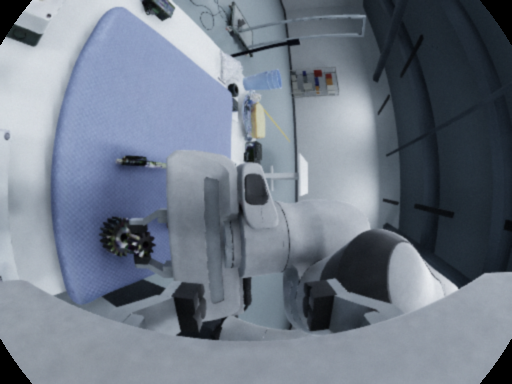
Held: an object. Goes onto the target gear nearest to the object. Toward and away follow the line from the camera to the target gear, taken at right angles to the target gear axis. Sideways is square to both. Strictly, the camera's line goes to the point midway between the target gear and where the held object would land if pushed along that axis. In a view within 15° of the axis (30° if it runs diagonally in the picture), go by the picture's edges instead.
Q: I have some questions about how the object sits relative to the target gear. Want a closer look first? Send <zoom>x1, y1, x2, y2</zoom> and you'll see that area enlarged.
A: <zoom>80, 190, 180, 290</zoom>
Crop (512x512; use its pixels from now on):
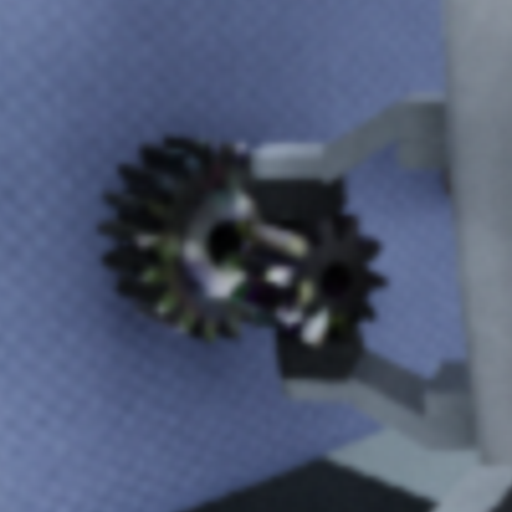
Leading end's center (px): (275, 262)
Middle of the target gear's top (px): (228, 245)
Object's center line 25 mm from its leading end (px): (336, 281)
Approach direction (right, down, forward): [-0.94, 0.00, 0.33]
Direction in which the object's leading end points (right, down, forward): [-0.92, 0.00, 0.39]
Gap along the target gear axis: 24 mm
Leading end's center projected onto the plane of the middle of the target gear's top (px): (222, 247)
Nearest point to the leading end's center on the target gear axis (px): (282, 259)
